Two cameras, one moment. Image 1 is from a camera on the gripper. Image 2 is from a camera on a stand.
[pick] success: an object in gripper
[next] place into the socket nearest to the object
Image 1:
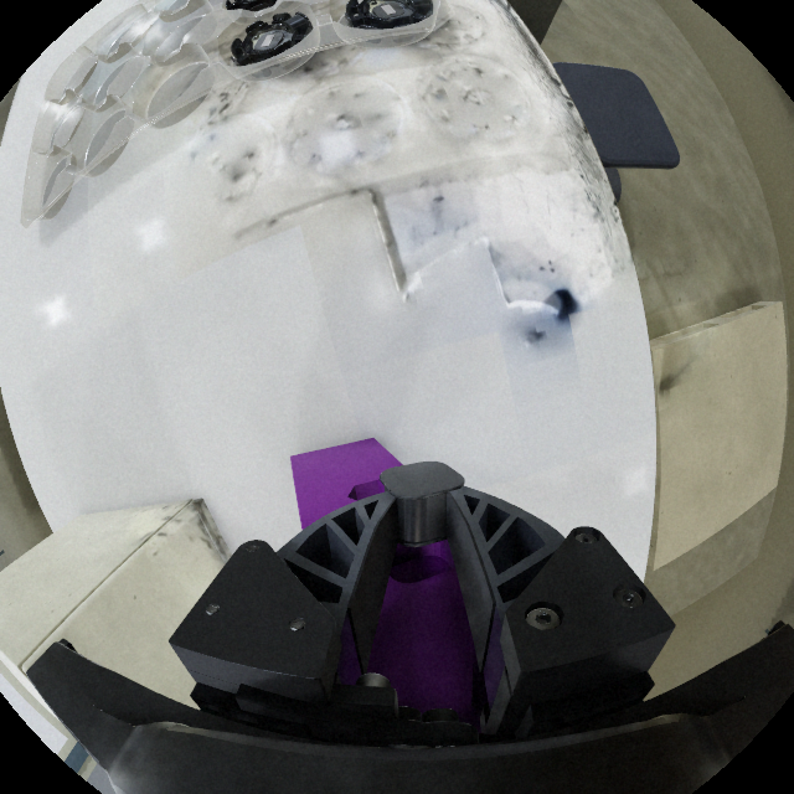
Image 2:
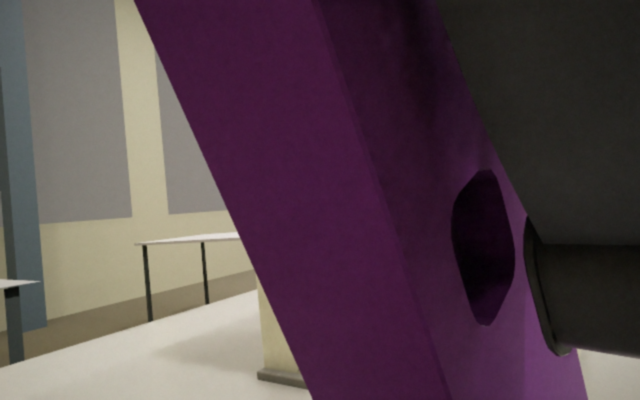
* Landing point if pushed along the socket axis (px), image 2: (482, 259)
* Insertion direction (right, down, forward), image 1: [0.13, 0.97, 0.20]
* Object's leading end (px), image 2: (552, 260)
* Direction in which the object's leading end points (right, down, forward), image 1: [0.06, 0.98, 0.19]
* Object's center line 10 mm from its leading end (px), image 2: (621, 262)
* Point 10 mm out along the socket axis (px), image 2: (541, 242)
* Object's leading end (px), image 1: (422, 526)
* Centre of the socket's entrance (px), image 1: (418, 556)
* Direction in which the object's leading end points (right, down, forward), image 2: [-0.69, 0.06, 0.72]
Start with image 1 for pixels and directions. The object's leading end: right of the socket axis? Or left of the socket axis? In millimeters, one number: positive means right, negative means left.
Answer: 3
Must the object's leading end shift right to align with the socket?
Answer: No
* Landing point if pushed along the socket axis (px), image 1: (425, 551)
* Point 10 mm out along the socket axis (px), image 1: (415, 535)
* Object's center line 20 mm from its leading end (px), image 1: (421, 479)
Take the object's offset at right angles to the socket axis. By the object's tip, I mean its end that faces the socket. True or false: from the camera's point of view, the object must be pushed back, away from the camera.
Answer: False
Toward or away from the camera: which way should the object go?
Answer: Toward the camera
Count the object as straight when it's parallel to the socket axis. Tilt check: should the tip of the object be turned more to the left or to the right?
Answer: right
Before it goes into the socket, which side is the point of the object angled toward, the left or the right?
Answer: It's angled toward the left.
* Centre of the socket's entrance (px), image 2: (487, 243)
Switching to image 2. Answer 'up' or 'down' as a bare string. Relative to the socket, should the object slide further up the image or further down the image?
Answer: up
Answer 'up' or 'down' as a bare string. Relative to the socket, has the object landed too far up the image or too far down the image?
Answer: down
